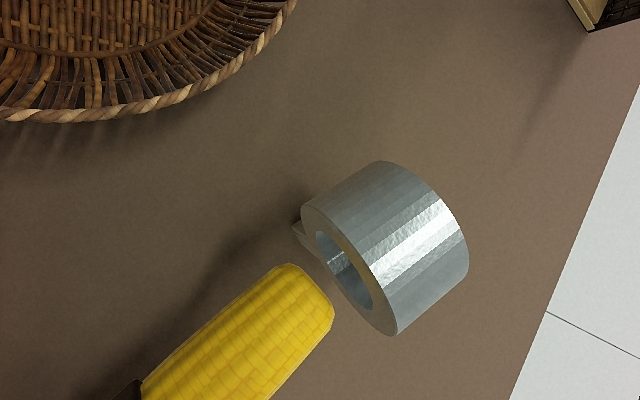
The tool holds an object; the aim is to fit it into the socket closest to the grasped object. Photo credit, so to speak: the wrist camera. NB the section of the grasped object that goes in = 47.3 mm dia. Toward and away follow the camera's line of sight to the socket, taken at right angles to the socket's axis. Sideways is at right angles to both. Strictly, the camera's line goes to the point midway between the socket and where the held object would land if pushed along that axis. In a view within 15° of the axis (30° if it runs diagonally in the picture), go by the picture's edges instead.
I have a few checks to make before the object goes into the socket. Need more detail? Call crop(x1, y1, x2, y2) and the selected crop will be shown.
crop(100, 60, 440, 400)
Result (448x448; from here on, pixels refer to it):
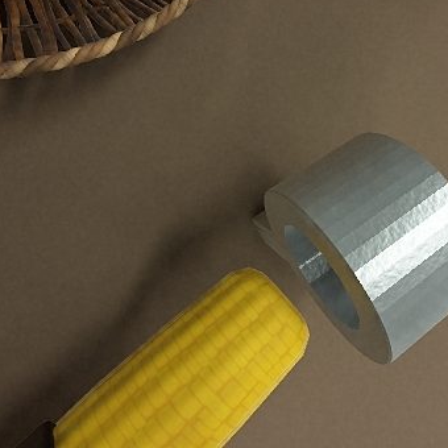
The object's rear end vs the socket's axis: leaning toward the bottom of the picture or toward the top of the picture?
down
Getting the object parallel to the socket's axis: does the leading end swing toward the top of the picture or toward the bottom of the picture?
down
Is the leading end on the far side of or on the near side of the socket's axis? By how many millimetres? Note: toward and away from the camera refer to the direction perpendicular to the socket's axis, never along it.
Hard to tell from this view: probably between 3.0 mm to the far side and 14.0 mm to the far side. I'd look again from closer, or from another side.
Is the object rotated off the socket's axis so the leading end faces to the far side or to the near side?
near side
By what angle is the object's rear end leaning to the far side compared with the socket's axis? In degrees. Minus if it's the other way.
4
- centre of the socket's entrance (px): [319, 276]
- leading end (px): [283, 295]
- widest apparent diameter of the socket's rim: 125 px
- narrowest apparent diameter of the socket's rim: 28 px
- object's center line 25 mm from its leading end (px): [238, 338]
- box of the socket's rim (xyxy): [284, 225, 359, 329]
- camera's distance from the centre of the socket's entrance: 17.8 cm
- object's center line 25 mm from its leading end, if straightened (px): [233, 331]
